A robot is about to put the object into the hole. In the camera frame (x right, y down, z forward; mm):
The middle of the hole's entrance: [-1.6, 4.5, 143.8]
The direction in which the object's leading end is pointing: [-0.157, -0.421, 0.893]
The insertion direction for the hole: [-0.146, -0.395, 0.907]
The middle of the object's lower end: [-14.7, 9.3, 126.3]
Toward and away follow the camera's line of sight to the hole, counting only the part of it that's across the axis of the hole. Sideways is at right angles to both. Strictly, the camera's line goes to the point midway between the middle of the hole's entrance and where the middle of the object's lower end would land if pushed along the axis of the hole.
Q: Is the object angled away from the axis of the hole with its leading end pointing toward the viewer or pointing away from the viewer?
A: toward

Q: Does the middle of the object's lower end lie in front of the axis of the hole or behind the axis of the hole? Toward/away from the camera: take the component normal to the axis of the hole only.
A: in front

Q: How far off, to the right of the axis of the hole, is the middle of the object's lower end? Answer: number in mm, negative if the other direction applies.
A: -15.0
